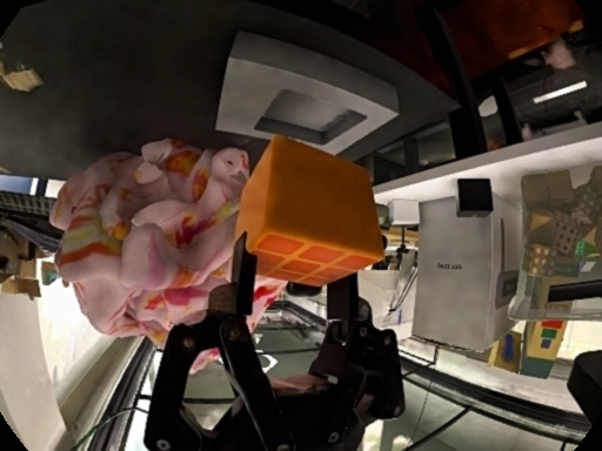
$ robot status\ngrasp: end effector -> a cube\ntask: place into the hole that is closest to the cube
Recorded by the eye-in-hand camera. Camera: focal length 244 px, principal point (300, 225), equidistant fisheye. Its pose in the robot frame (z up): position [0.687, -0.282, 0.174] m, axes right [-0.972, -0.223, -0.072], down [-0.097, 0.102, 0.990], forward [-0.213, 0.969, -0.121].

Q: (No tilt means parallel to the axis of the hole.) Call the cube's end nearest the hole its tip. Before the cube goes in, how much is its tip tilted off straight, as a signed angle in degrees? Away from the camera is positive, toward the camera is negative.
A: +23°
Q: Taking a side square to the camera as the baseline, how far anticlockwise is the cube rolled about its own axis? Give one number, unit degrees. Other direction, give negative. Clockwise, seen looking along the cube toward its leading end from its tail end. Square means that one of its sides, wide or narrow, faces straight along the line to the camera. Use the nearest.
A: -21
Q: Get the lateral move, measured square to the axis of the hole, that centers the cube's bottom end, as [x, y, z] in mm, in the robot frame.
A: [-1.8, 5.5, 0.0]
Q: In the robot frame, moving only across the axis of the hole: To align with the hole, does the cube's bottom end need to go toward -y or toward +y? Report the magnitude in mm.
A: +y, 5.5 mm
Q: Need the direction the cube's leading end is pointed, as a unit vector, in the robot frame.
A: [-0.08, 0.39, -0.92]
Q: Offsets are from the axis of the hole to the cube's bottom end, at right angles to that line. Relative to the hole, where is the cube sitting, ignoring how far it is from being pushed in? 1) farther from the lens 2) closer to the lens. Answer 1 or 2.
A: 2
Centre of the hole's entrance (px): (306, 121)
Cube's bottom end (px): (301, 178)
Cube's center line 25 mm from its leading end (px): (299, 213)
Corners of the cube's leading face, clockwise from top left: (269, 129), (367, 167), (323, 212), (244, 189)
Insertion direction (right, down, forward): [0.07, -0.99, 0.12]
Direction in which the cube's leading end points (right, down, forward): [0.06, -0.86, 0.50]
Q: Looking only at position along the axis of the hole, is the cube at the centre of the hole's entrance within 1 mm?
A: No
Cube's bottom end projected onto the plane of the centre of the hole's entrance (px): (306, 117)
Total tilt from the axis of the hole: 23°
